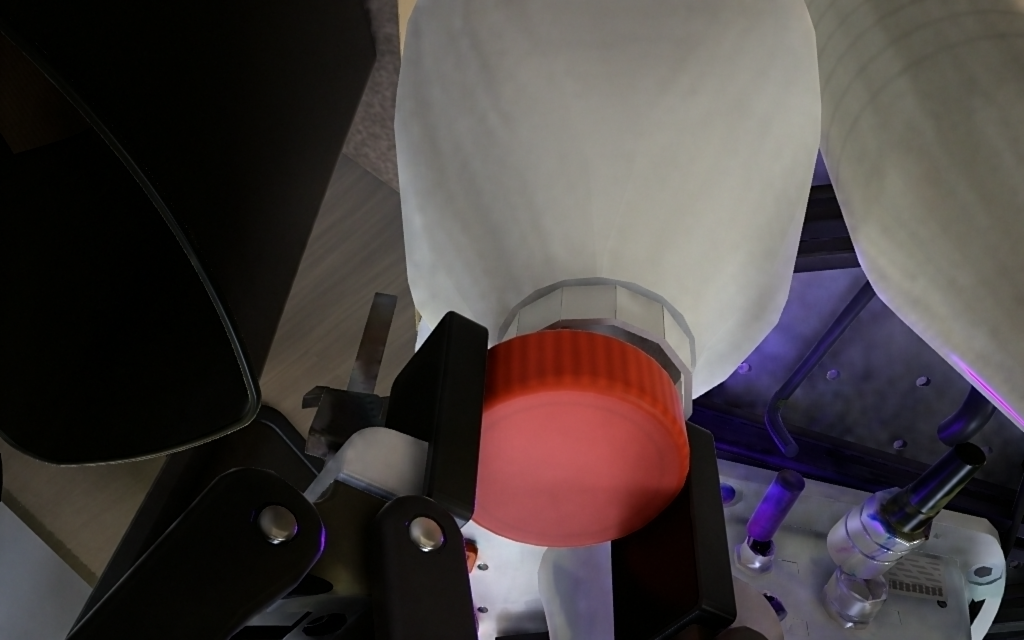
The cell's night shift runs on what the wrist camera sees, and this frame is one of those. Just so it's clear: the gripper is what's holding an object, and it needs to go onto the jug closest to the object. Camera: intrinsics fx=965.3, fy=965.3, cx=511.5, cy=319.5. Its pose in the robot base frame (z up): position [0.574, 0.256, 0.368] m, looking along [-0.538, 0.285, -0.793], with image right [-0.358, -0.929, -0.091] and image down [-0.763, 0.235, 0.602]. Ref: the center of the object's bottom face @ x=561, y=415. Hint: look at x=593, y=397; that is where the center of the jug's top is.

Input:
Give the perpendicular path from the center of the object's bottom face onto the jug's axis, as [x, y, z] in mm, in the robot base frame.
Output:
[-1.5, -5.1, 0.0]

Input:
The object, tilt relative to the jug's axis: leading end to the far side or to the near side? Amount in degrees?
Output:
Near side, 2°

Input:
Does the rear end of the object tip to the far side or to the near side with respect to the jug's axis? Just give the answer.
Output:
Far side

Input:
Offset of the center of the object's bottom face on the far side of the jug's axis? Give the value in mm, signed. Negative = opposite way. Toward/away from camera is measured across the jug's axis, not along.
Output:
0.4

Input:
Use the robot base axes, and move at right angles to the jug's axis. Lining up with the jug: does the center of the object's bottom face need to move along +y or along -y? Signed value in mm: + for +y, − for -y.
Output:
-5.1

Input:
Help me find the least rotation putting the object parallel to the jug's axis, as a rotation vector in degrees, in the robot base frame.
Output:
[-3, 4, 0]

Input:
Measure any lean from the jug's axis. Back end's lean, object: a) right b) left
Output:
a

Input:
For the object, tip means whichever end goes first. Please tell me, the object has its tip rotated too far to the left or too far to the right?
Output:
Too far to the left.

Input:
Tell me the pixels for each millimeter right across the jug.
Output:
5.9

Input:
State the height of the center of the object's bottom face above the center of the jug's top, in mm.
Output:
4.7 mm

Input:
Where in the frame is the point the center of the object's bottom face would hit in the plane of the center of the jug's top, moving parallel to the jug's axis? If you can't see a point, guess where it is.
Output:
x=562, y=396

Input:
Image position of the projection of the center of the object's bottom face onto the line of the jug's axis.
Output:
x=592, y=415
